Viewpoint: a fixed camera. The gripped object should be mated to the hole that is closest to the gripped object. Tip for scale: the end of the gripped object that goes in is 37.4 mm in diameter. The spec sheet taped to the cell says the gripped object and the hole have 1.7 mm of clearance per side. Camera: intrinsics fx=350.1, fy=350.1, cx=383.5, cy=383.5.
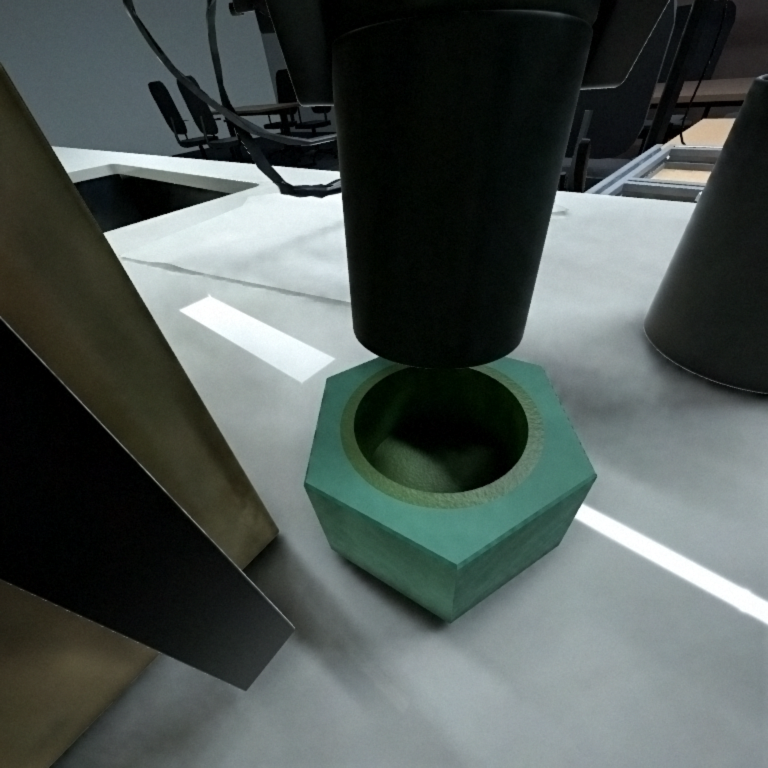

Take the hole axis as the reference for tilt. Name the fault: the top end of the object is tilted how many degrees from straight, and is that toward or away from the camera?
6 degrees away from the camera
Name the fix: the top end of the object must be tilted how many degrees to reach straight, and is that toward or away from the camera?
6 degrees toward the camera
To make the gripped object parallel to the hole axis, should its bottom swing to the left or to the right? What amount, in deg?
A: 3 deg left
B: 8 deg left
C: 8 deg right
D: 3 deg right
D
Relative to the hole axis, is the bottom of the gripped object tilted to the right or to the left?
Left
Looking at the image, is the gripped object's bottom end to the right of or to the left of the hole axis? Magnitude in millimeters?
Left, 0.9 mm
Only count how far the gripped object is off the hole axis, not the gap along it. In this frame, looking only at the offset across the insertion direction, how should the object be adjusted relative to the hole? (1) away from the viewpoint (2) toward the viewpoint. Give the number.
2
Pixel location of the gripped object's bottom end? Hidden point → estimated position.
[435, 325]
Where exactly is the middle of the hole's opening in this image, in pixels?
[438, 416]
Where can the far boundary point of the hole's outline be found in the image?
[438, 363]
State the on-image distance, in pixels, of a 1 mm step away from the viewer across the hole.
3.1
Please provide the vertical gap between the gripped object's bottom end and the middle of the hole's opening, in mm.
19.1 mm
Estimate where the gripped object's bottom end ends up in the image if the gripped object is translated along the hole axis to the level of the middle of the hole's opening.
[435, 387]
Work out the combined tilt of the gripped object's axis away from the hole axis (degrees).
7 deg
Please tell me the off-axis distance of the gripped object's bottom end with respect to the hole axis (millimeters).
10.6 mm
